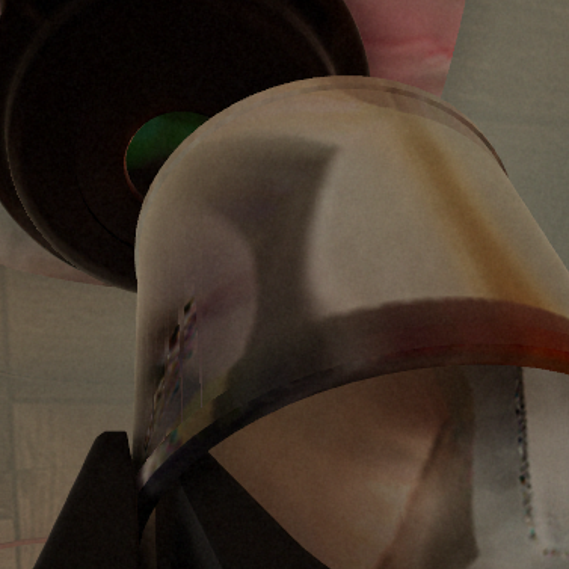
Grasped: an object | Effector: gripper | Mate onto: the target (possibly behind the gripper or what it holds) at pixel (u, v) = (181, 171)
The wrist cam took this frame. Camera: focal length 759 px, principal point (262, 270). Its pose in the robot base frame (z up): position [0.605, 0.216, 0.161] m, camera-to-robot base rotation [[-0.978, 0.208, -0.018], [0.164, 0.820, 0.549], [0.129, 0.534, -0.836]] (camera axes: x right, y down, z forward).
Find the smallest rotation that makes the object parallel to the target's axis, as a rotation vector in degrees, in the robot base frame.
[7, -3, 0]
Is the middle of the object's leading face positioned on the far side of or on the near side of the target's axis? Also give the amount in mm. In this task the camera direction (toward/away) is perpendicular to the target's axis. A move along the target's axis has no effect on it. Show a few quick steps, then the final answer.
Leading end at (324, 251), target at (181, 171)
Gap along the axis ≈ 26.0 mm
Pushed straight on, it lands at (298, 183)
Its miss has a component of 39.6 px to the far side
Scale that way ≈ 4.66 px/mm
Offset = 39.6 / 4.66 = 8.5 mm
Answer: 8.5 mm to the far side
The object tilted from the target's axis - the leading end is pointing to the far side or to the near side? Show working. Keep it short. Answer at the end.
If it were straight, the object would be seen about 33° from end-on
It's seen about 39° from end-on
Its rear end leans 39 - 33 = 6° to the far side, so its leading end points to the near side
Answer: Near side
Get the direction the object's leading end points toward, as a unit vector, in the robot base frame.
[-0.04, -0.11, -0.99]
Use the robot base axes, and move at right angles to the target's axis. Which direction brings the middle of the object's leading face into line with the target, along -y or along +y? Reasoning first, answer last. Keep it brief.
Move right ≈ -21.4 mm, along [-1.00, -0.03, 0.00]
Move to the far side ≈ -8.5 mm, along [-0.03, 1.00, 0.00]
y: -21.4 × -0.03 + -8.5 × 1.0 = -7.9 mm
Answer: -y
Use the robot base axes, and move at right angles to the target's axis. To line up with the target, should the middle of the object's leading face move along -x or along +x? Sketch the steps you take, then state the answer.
Move right ≈ -21.4 mm, along [-1.00, -0.03, 0.00]
Move to the far side ≈ -8.5 mm, along [-0.03, 1.00, 0.00]
x: -21.4 × -1.0 + -8.5 × -0.03 = 21.7 mm
Answer: +x
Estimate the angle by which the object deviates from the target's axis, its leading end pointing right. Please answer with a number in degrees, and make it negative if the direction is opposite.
+3
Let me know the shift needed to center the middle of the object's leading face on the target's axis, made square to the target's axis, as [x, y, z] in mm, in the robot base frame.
[21.7, -7.7, 0.0]
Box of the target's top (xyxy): [56, 47, 303, 274]
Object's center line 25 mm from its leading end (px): (353, 358)
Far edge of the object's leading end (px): (346, 374)
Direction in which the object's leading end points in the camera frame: [-0.10, -0.63, 0.77]
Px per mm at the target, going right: 5.2
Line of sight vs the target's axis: 25 deg
